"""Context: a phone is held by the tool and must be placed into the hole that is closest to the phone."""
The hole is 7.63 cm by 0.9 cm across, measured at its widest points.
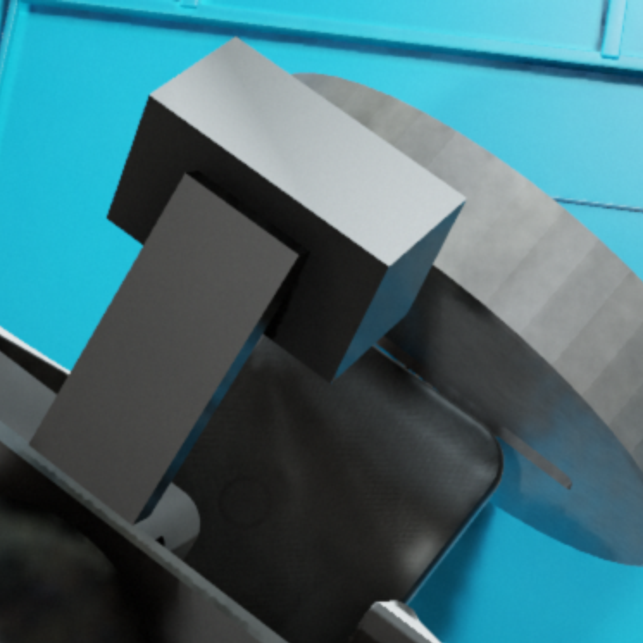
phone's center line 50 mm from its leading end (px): (224, 536)
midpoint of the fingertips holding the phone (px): (236, 523)
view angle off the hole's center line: 76 deg
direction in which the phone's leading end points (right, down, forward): [0.62, -0.78, 0.11]
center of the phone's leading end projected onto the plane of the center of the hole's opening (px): (378, 341)
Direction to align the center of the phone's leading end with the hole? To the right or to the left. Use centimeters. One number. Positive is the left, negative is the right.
-1.1
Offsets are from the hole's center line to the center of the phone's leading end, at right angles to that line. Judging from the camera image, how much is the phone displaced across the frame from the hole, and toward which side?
11 mm toward the left
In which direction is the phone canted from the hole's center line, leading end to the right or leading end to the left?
left
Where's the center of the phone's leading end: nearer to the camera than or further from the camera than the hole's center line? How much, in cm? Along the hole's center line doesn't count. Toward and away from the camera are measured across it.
further, 0.4 cm
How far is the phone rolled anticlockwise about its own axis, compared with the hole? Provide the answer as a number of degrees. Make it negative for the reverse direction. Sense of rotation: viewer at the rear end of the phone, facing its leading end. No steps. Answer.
0
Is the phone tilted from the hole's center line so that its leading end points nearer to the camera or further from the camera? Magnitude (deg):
nearer, 1 deg
